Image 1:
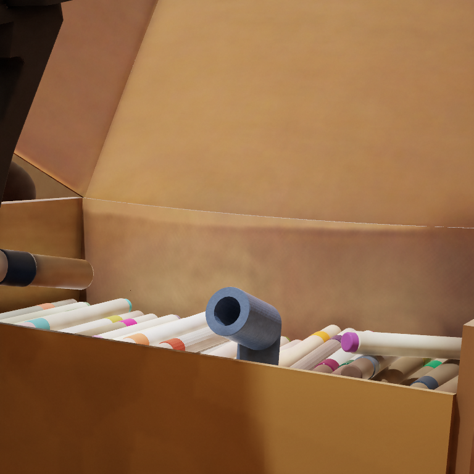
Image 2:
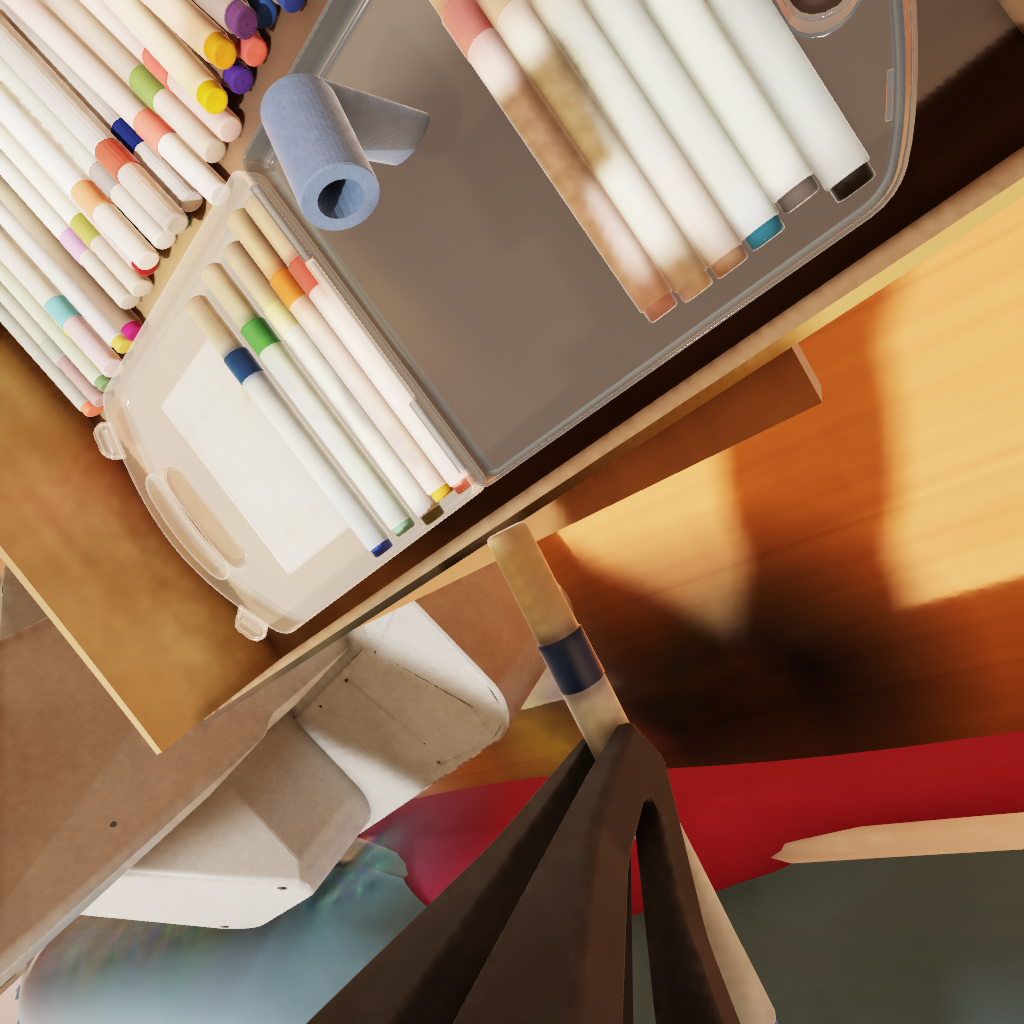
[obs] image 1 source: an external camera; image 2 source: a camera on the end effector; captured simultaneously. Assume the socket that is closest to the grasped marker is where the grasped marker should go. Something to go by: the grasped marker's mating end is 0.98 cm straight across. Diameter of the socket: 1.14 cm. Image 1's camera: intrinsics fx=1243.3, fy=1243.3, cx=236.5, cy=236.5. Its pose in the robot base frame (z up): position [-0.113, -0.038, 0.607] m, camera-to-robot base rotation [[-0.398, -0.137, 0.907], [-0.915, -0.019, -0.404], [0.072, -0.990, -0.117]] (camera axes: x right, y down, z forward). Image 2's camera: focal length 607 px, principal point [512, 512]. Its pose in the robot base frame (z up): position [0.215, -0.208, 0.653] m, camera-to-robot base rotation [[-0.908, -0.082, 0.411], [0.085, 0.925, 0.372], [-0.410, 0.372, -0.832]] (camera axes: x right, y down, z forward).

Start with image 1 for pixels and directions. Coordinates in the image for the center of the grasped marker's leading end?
[83, 274]

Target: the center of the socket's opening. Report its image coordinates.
[227, 311]

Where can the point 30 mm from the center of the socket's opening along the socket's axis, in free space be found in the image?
[188, 292]

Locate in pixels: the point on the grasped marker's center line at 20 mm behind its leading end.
[39, 270]

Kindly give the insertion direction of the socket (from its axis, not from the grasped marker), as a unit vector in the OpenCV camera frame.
[0.47, 0.27, 0.84]

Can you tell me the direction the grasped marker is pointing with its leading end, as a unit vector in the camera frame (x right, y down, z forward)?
[0.59, 0.09, 0.80]

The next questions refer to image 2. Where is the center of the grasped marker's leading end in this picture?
[505, 529]

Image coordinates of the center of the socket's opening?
[341, 199]

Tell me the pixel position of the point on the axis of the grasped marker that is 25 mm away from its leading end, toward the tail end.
[556, 630]

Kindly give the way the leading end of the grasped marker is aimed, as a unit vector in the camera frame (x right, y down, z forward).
[-0.45, -0.89, -0.01]

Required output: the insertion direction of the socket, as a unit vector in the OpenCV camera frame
[-0.42, -0.88, 0.21]

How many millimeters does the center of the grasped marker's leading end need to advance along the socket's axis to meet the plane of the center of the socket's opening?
87.1 mm

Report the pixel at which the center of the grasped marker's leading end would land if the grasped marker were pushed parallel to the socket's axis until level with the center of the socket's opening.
[360, 222]

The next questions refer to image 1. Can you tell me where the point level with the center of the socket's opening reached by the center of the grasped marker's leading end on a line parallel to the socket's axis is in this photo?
[213, 330]

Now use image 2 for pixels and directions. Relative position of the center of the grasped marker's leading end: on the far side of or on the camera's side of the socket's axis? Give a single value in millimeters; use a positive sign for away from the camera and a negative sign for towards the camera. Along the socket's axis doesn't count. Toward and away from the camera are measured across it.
9.0

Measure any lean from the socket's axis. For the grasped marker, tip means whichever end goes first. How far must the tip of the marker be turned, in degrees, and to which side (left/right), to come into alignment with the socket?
2 degrees, right

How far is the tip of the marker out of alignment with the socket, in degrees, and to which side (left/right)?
2 degrees, left

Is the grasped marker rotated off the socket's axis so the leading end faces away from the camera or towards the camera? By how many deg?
13° towards

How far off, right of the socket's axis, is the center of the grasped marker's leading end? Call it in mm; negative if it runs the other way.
1.8

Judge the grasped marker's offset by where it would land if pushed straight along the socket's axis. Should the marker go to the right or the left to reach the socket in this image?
The left
